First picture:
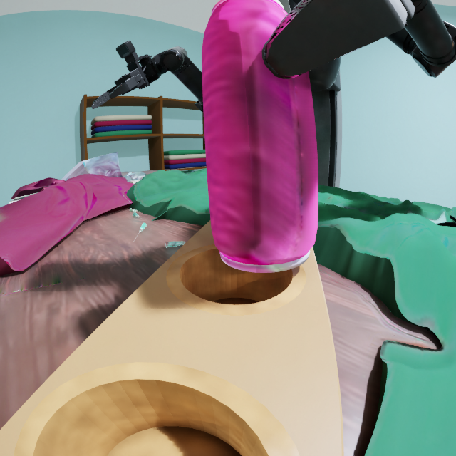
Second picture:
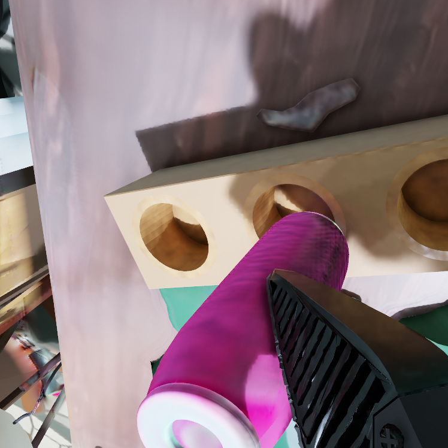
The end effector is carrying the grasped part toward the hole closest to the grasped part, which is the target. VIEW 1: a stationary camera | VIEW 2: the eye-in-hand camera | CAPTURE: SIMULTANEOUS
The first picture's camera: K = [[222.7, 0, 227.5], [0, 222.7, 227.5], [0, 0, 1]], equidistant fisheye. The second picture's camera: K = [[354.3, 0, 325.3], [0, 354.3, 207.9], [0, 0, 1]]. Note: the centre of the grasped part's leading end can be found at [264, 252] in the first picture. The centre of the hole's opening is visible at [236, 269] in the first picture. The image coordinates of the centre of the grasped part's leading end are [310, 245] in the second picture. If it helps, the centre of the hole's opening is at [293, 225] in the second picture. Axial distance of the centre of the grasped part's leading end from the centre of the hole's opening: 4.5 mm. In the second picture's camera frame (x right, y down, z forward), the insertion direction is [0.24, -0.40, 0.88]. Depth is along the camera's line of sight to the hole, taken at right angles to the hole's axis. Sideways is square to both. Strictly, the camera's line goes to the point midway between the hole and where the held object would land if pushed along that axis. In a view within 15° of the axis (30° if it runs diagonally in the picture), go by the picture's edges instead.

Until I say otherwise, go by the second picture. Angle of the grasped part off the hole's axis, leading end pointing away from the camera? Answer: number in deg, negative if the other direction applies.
5
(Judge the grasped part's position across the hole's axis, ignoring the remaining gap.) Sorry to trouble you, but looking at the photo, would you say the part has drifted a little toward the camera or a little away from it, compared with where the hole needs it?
away
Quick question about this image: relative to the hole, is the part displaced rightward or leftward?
It's displaced rightward.
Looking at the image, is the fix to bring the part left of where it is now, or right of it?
The fix is to bring it left.
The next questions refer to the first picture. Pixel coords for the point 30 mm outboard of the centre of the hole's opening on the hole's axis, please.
[236, 192]
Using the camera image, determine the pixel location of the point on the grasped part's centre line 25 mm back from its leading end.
[263, 191]
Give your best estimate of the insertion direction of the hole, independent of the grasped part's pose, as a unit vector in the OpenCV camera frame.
[0.01, 0.95, 0.33]
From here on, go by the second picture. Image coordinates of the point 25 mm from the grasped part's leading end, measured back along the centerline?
[296, 270]
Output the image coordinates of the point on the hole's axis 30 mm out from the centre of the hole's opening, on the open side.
[270, 256]
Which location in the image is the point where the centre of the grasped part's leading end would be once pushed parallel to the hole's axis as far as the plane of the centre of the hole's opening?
[313, 241]
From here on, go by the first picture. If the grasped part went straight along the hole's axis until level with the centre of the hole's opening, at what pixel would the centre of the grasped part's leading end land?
[264, 262]
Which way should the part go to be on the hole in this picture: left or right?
left
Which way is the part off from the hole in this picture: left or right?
right
